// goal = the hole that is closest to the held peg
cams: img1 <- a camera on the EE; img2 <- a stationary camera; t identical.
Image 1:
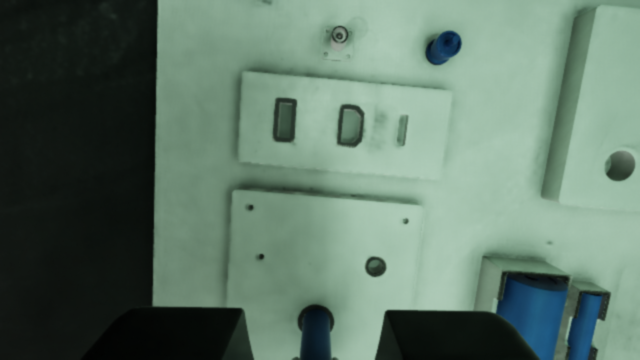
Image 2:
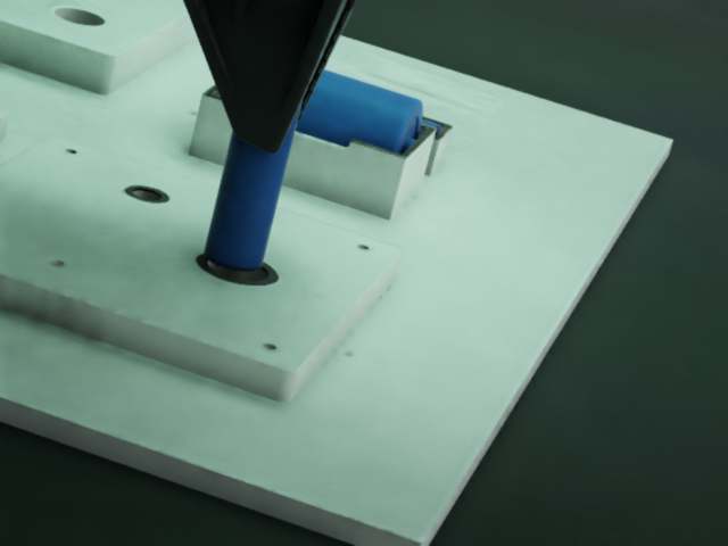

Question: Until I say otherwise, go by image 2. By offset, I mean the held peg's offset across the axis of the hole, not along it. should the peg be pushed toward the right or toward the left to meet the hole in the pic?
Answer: toward the right
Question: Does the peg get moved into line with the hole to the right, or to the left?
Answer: right
